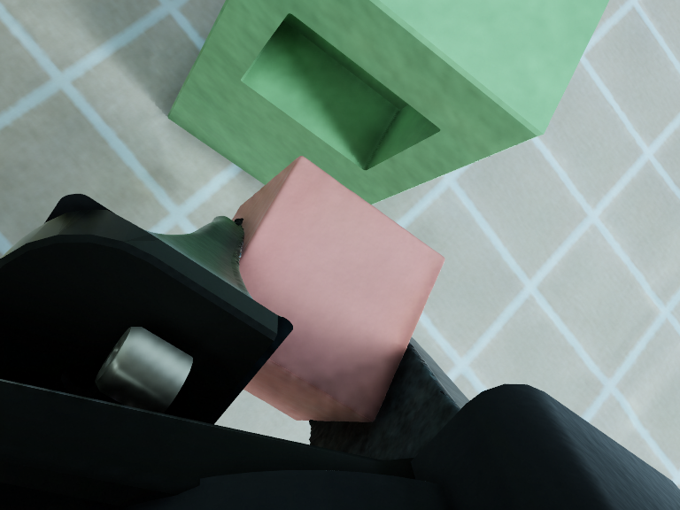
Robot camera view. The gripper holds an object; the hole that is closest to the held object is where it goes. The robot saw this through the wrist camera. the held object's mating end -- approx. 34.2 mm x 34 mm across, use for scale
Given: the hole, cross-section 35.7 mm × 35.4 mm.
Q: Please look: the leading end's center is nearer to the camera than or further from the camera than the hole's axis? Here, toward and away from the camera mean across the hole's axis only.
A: Further

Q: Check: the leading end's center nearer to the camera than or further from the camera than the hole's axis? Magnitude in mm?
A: Further, 3.0 mm

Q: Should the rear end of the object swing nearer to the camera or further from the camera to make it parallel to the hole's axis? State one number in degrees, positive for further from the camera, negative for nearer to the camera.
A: 6.4

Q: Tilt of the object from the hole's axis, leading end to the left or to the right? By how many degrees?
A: Left, 1.3 degrees

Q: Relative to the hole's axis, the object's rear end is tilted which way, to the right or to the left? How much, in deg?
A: Right, 1.3 degrees

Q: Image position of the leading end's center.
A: (336, 228)

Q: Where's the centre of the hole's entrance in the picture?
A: (332, 103)

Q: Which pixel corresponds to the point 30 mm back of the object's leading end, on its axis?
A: (268, 357)

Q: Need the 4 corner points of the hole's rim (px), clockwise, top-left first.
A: (289, 11), (442, 130), (365, 171), (239, 80)

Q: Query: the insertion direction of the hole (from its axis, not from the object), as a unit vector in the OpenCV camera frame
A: [0.47, -0.83, 0.29]

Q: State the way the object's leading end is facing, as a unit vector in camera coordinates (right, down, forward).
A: [0.43, -0.82, 0.39]

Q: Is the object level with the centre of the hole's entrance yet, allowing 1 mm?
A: No

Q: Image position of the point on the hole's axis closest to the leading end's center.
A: (280, 189)

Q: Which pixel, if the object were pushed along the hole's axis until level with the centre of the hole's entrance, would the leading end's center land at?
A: (385, 143)
